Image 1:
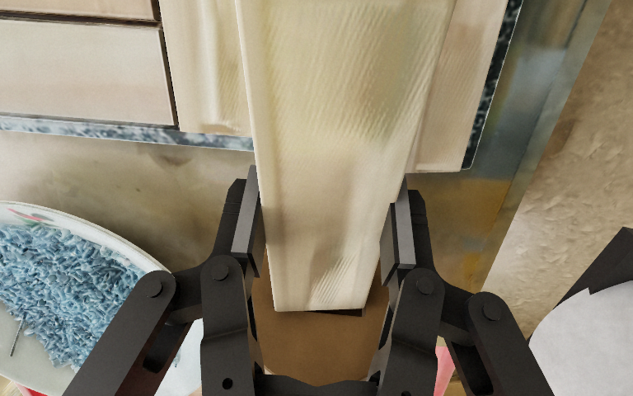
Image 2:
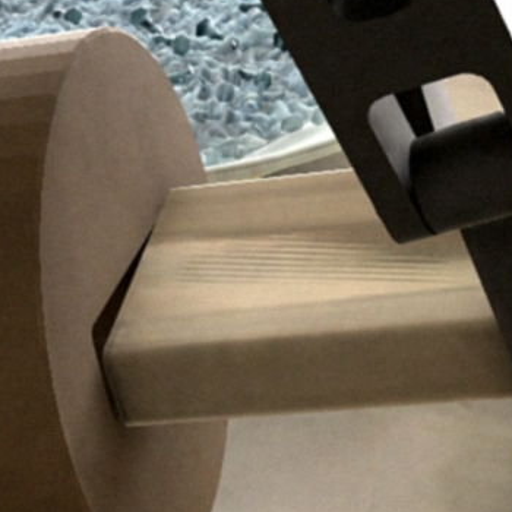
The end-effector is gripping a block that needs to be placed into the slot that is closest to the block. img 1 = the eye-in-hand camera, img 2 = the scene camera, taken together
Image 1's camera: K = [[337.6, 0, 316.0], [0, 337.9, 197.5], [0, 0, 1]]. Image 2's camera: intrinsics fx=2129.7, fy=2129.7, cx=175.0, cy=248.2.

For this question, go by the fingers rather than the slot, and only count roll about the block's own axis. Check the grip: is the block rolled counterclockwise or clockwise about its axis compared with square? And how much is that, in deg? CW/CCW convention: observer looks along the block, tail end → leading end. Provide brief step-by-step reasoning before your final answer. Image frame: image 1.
Across its leading end, its midline runs from [274, 299] to [363, 296]
Square in the fingers, that would run from [275, 294] to [363, 300]
So it's rolled about 6° counterclockwise
Answer: Counterclockwise, 6 deg

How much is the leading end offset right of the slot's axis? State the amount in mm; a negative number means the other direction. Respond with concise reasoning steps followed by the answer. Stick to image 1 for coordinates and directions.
Leading end at [319, 297], slot at [320, 298]
Gap along the axis ≈ 0.2 mm
Pushed straight in, it lands at [319, 298]
Its miss has a component of 0.9 px left
Scale that way ≈ 1.88 px/mm
Offset = 0.9 / 1.88 = 0.5 mm
Answer: -0.5

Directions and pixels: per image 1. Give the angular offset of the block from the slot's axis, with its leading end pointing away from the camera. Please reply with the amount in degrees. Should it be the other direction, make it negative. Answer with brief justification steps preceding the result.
If it were straight, the block would be seen about 27° from end-on
It's seen about 27° from end-on
Its tail end leans 27 - 27 = 0°
Answer: 0

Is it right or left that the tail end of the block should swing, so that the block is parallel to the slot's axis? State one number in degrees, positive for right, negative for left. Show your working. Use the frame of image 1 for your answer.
Leading end at [319, 297]
50 mm back along its center line: [323, 242]
If it were straight, that would be at [324, 242]
The difference has a component of 0.3 px left
At about 2.36 px/mm, that's 0.3 / 2.36 = 0.1 mm
Its tail end leans asin(0.1 / 50) = 0° that way
Answer: 0

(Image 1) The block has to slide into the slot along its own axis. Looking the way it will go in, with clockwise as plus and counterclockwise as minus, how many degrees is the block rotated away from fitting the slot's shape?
-8°

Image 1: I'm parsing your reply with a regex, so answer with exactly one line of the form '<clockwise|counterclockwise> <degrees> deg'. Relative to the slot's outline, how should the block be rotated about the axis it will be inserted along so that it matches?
clockwise 8 deg
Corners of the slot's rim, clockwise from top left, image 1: [276, 281], [365, 289], [366, 317], [271, 308]
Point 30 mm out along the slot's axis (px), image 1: [322, 268]
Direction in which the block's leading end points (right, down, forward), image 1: [-0.03, 0.69, 0.73]
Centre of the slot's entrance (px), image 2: [146, 302]
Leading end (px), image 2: [148, 302]
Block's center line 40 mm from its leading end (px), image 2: [397, 279]
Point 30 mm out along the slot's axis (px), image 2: [331, 285]
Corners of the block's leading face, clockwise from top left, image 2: [169, 185], [190, 256], [124, 430], [99, 355]
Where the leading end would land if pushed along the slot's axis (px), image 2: [147, 302]
